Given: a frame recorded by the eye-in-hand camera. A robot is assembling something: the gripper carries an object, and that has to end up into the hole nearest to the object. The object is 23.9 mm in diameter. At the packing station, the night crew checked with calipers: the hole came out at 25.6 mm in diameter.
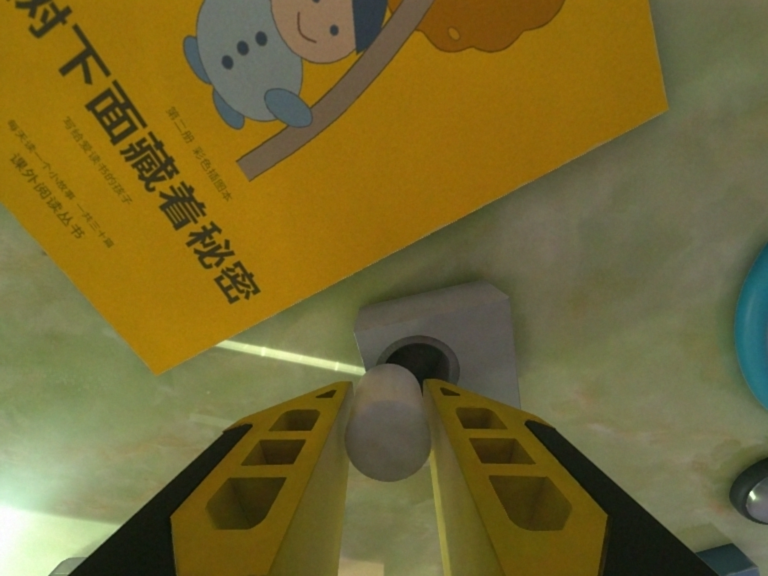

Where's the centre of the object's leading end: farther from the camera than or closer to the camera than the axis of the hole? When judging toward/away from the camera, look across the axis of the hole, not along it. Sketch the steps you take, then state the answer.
Leading end at (388, 395), hole at (417, 373)
Gap along the axis ≈ 3.2 mm
Pushed straight in, it lands at (388, 389)
Its miss has a component of 13.3 px farther from the camera
Scale that way ≈ 2.28 px/mm
Offset = 13.3 / 2.28 = 5.8 mm
Answer: Farther

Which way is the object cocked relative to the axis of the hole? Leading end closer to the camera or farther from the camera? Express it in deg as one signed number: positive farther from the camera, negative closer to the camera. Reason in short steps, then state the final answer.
Leading end at (388, 395)
20 mm back along its center line: (388, 429)
If it were straight, that would be at (389, 442)
The difference has a component of 11.9 px closer to the camera
At about 2.74 px/mm, that's 11.9 / 2.74 = 4.3 mm
Its rear end leans asin(4.3 / 20) = 12° that way, so its leading end points farther from the camera
Answer: +12
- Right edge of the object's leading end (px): (420, 392)
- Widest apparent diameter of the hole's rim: 69 px
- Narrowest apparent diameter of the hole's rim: 59 px
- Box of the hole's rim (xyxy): [382, 342, 451, 402]
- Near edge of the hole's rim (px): (414, 343)
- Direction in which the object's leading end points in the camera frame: [0.02, -0.07, 1.00]
